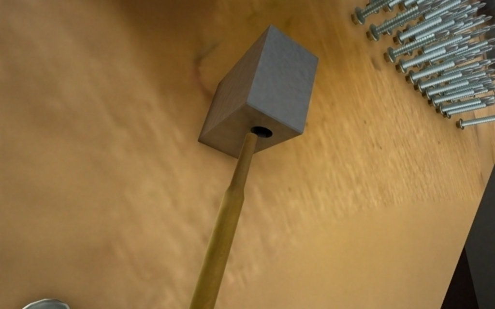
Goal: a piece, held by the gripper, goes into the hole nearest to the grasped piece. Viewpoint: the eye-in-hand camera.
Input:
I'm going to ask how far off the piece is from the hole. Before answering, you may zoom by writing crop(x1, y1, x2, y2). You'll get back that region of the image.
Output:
crop(200, 90, 340, 230)
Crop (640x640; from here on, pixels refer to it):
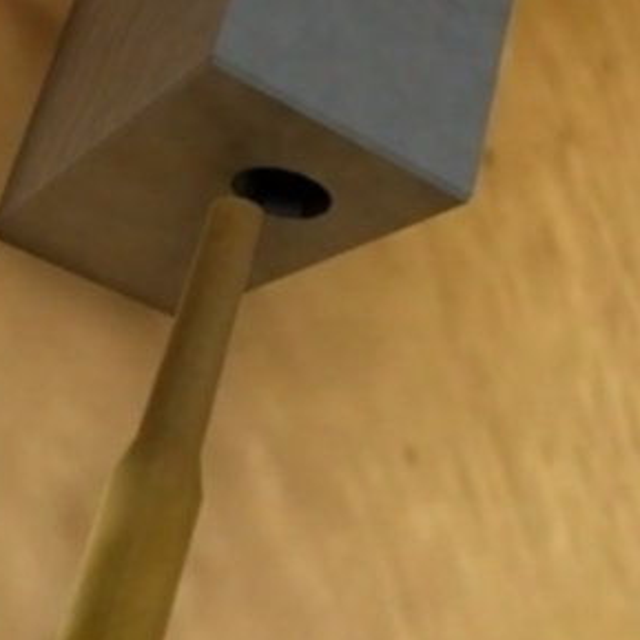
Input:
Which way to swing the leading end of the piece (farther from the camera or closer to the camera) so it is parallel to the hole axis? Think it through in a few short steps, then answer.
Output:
If it were straight, the piece would be seen about 65° from end-on
It's seen about 70° from end-on
Its tail end leans 70 - 65 = 5° farther from the camera, so its leading end points closer to the camera
=> Farther
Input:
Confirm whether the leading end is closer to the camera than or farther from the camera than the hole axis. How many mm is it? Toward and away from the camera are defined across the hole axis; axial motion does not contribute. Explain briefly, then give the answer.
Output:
Leading end at (238, 207), hole at (280, 194)
Gap along the axis ≈ 1.8 mm
Pushed straight in, it lands at (244, 184)
Its miss has a component of 0.0 px closer to the camera
Scale that way ≈ 6.47 px/mm
Offset = 0.0 / 6.47 = 0.0 mm
=> 0.0 mm
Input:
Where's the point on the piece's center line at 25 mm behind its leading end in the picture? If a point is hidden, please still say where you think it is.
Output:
(131, 570)
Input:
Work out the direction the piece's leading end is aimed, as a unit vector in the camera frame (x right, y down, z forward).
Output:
[0.27, -0.92, 0.27]
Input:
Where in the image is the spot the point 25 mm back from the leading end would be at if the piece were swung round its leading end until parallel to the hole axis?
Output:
(134, 568)
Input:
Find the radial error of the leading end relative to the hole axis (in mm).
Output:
2.6 mm
